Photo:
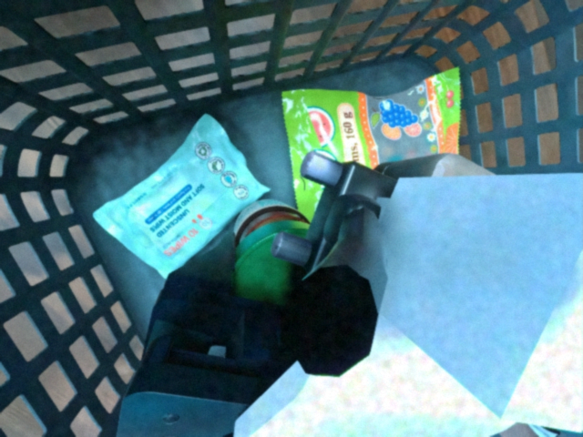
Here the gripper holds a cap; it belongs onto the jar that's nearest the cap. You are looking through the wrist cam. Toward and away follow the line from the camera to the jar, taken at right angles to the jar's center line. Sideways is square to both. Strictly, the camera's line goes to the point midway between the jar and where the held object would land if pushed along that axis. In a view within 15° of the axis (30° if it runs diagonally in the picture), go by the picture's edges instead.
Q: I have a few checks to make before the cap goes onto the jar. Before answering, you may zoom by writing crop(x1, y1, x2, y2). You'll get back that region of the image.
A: crop(160, 160, 370, 370)
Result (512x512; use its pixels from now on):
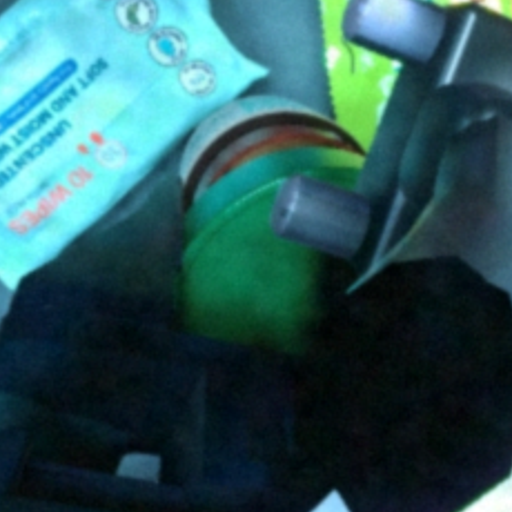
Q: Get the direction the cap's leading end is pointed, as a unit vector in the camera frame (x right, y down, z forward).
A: [-0.23, -0.16, 0.96]
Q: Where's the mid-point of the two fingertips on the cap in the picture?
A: [295, 230]
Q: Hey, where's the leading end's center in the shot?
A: [308, 291]
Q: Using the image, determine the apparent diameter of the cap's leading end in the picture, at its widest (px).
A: 295 px
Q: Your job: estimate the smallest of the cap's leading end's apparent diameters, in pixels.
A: 267 px
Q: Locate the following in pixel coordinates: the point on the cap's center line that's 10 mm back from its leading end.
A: [317, 309]
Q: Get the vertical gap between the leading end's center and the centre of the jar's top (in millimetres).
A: 35 mm
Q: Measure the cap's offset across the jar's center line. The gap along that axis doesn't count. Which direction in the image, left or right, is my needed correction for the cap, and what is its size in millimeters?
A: Right, 4 mm
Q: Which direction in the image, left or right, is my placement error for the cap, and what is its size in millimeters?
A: Left, 4 mm
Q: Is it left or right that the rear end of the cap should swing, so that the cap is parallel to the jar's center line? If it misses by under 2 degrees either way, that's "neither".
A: neither
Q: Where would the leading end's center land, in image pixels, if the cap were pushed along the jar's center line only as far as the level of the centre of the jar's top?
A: [282, 240]
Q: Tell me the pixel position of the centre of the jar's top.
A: [297, 234]
